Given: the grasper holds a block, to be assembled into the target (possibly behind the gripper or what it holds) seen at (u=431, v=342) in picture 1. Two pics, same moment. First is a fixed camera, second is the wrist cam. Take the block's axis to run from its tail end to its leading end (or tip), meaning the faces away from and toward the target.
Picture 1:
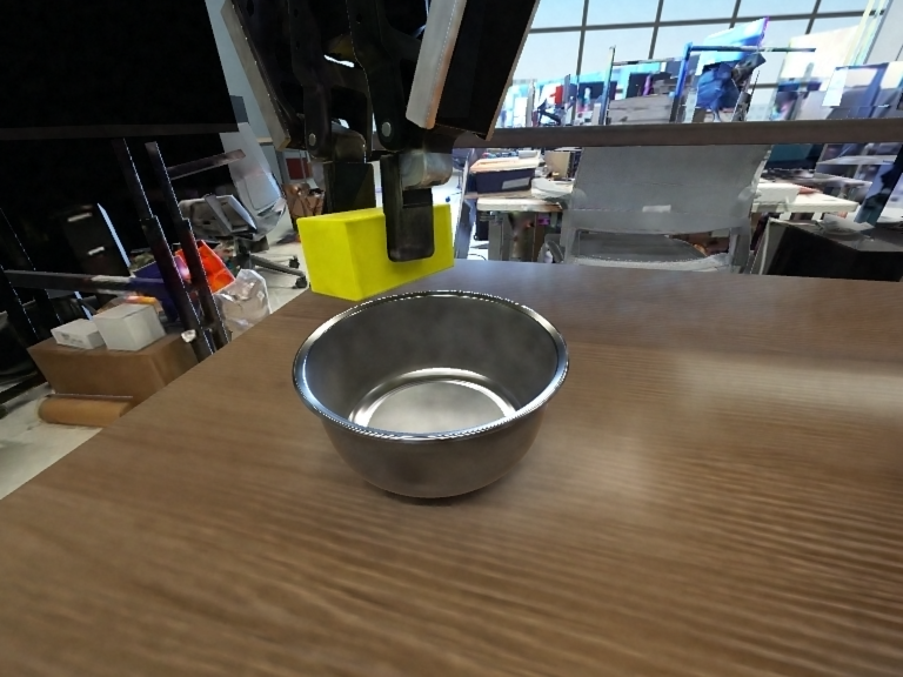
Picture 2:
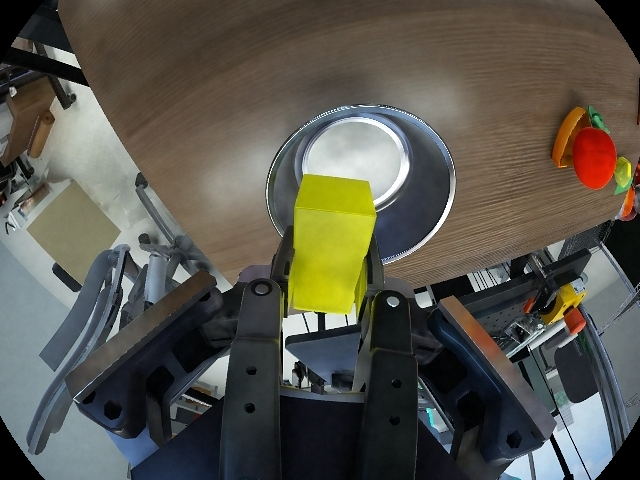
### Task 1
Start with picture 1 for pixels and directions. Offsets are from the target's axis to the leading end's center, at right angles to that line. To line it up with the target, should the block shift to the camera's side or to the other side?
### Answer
the camera's side
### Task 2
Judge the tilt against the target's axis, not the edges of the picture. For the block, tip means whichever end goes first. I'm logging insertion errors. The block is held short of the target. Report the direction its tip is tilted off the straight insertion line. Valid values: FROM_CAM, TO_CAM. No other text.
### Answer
TO_CAM
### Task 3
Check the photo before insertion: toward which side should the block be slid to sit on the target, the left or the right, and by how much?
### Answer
The right, 16.3 mm
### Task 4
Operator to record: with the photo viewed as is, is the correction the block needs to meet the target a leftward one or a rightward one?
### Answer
Rightward
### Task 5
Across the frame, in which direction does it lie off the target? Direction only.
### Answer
left
